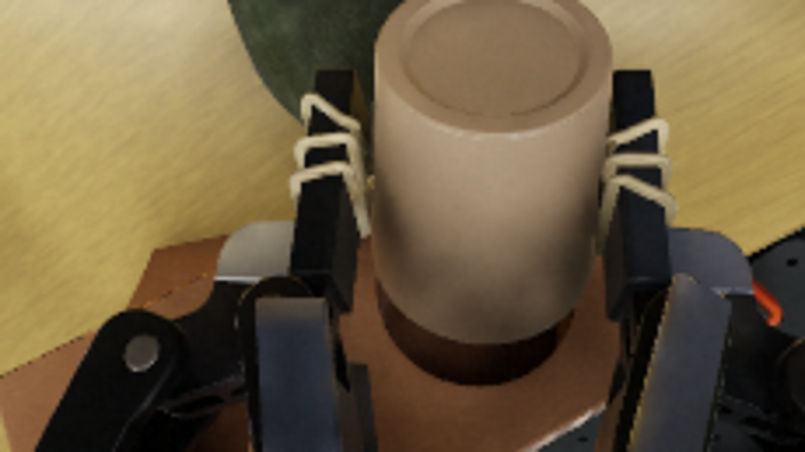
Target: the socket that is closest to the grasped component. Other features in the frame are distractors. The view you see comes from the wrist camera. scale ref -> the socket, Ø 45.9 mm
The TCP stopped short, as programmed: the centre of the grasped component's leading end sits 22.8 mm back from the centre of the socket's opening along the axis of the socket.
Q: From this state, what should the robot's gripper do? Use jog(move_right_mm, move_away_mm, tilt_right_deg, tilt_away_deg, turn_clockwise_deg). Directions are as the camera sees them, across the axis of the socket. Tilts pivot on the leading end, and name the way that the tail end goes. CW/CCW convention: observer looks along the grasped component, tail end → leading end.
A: jog(-0.3, -1.9, 3, -14, 0)
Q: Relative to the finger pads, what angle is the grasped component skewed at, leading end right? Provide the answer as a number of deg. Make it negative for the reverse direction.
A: -2
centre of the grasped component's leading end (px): (482, 243)
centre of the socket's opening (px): (475, 283)
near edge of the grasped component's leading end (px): (467, 343)
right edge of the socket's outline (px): (576, 298)
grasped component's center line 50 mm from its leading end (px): (492, 64)
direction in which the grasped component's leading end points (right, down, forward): [0.03, 0.64, 0.76]
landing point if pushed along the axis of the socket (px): (478, 275)
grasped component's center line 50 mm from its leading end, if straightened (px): (497, 131)
